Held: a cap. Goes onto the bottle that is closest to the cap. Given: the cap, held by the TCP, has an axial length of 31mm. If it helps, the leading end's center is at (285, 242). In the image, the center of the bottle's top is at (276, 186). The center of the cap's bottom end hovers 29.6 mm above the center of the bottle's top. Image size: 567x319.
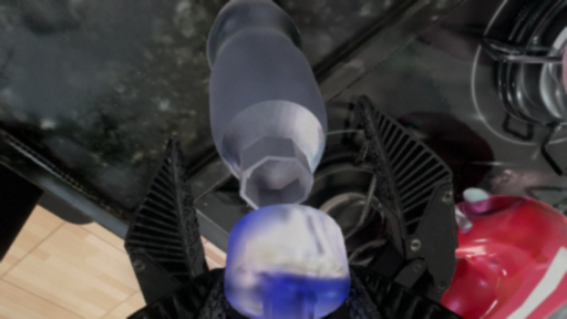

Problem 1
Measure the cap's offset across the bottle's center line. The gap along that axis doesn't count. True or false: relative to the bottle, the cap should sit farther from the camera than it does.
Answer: True
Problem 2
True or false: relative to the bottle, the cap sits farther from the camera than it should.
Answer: False
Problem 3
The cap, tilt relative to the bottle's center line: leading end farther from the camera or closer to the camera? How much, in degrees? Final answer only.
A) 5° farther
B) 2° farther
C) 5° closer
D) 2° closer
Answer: C
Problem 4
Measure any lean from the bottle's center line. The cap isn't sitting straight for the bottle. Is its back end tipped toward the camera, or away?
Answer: Away
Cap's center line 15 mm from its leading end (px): (287, 293)
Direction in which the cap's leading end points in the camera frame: [-0.02, -0.63, 0.77]
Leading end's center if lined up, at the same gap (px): (288, 252)
